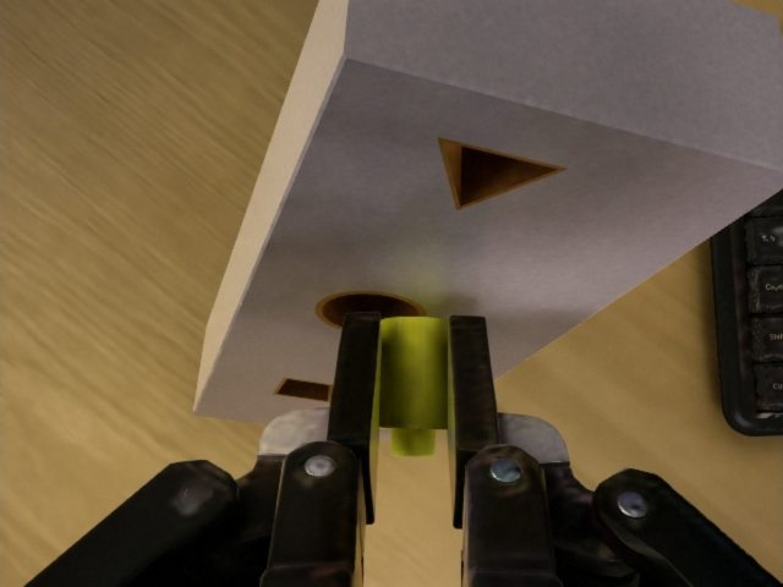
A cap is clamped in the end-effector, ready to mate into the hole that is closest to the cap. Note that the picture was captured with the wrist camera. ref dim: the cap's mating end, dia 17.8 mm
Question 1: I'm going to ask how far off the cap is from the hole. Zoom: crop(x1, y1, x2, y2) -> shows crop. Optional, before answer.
crop(240, 130, 590, 480)
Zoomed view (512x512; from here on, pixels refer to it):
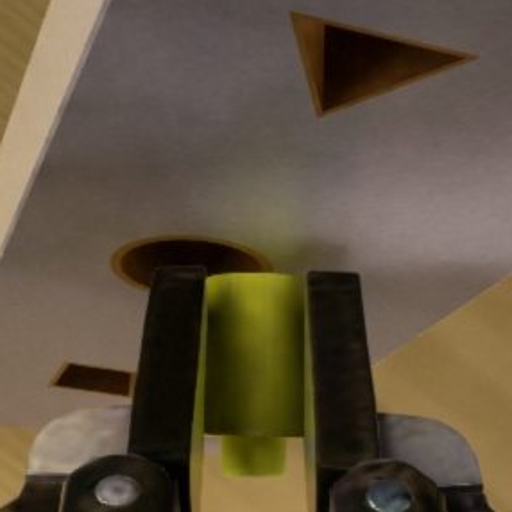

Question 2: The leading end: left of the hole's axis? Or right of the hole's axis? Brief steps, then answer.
Leading end at [257, 280], hole at [192, 269]
Gap along the axis ≈ 4.3 mm
Pushed straight in, it lands at [258, 253]
Its miss has a component of 65.6 px right
Scale that way ≈ 6.72 px/mm
Offset = 65.6 / 6.72 = 9.8 mm
Answer: right

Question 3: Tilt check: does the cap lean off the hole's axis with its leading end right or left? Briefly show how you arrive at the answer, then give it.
Leading end at [257, 280]
20 mm back along its center line: [255, 419]
If it were straight, that would be at [251, 414]
The difference has a component of 5.2 px right
At about 7.17 px/mm, that's 5.2 / 7.17 = 0.7 mm
Its rear end leans asin(0.7 / 20) = 2° that way, so its leading end points left
Answer: left

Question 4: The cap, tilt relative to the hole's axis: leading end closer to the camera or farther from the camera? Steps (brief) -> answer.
If it were straight, the cap would be seen about 68° from end-on
It's seen about 82° from end-on
Its rear end leans 82 - 68 = 14° farther from the camera, so its leading end points closer to the camera
Answer: closer

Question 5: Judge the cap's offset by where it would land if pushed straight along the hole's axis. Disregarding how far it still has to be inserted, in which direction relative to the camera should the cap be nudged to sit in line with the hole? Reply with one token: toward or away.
away
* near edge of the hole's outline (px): [191, 239]
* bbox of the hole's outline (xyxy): [120, 239, 264, 295]
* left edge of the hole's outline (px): [119, 265]
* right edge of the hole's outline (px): [264, 273]
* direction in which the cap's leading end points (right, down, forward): [0.02, -0.98, 0.17]
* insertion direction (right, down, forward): [0.05, -0.91, 0.41]
